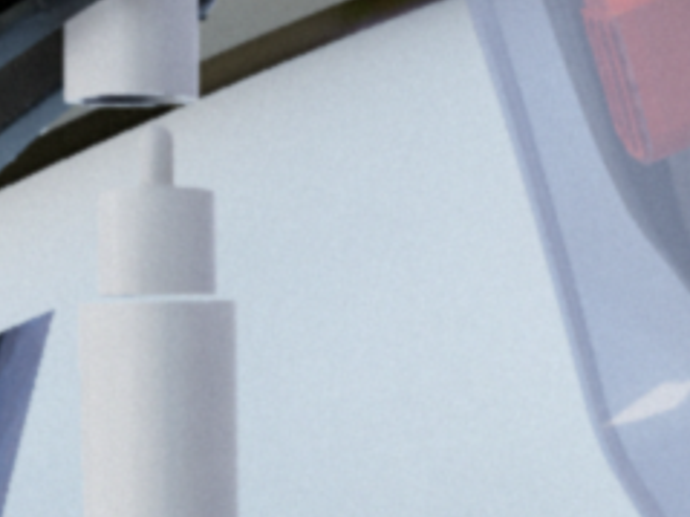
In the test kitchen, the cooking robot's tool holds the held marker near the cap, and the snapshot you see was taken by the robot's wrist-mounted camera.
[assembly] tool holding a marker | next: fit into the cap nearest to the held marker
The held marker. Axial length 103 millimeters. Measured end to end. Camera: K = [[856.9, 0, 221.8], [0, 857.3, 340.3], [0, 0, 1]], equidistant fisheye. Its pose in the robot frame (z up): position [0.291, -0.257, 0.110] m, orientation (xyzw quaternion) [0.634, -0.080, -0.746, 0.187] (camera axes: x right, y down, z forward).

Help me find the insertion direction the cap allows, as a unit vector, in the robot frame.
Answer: [0.00, 0.93, -0.38]

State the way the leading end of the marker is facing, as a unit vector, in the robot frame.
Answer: [-0.14, 0.93, -0.35]

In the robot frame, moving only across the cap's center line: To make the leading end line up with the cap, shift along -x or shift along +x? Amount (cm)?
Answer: 1.2 cm -x

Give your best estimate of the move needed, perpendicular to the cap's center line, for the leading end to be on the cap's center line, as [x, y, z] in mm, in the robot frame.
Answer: [-12.4, 1.9, 4.7]

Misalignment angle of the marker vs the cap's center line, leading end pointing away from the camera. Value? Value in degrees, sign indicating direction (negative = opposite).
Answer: 8

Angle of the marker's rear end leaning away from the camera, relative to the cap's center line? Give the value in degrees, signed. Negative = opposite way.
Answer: -8

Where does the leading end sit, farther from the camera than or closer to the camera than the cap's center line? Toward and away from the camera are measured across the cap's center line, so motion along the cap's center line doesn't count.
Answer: closer

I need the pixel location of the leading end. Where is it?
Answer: (156, 124)

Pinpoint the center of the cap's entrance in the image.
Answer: (131, 100)

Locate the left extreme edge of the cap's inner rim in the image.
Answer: (78, 101)

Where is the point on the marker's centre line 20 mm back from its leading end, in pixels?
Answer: (159, 351)

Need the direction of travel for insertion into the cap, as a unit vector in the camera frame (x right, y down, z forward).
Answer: [-0.01, -0.98, -0.18]

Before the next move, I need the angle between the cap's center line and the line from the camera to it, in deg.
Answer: 84

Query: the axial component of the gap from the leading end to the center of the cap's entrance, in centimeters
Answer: 0.4

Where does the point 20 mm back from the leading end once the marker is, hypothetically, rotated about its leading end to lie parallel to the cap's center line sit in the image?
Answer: (159, 347)

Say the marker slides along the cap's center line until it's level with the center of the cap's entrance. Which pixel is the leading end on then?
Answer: (156, 84)

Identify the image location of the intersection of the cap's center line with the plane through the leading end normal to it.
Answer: (132, 134)
